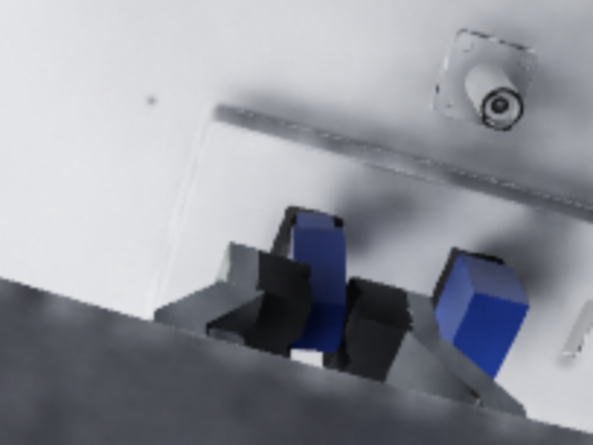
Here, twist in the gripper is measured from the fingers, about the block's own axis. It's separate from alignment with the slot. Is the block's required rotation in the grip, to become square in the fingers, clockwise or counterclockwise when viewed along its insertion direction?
Clockwise
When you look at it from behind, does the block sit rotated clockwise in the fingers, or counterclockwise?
counterclockwise
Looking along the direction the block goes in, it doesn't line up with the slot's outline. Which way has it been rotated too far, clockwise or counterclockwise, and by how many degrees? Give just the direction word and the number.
counterclockwise 12
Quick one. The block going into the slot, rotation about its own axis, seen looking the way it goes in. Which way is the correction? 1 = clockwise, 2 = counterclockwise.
1
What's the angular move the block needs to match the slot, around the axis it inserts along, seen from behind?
12 degrees clockwise
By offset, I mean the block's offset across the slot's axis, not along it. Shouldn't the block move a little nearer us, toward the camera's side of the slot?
No
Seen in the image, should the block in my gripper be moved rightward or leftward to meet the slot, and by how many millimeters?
Leftward, 2.6 mm
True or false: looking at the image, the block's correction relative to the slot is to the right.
False
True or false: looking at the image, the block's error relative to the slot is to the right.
True
